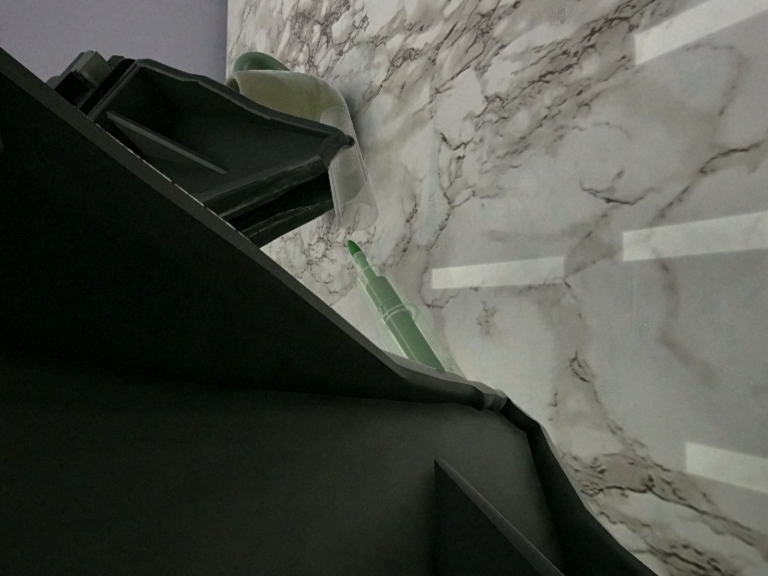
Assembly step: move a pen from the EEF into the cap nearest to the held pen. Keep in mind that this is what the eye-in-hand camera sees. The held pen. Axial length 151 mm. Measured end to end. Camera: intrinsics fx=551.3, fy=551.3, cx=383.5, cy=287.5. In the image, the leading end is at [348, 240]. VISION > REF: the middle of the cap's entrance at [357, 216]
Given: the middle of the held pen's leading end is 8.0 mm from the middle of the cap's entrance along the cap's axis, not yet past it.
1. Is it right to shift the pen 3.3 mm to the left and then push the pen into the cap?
Not yet. That move goes the wrong way. Tilt the pen's tail end 13.9 degrees to the left and 3.5 degrees further from the camera, pivoting on its leading end. Shift the pen 3.3 mm to the right. Then push it straight in.
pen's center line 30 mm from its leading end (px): [405, 330]
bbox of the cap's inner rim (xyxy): [340, 203, 374, 229]
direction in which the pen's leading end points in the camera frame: [-0.42, -0.65, 0.63]
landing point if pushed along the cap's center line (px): [343, 217]
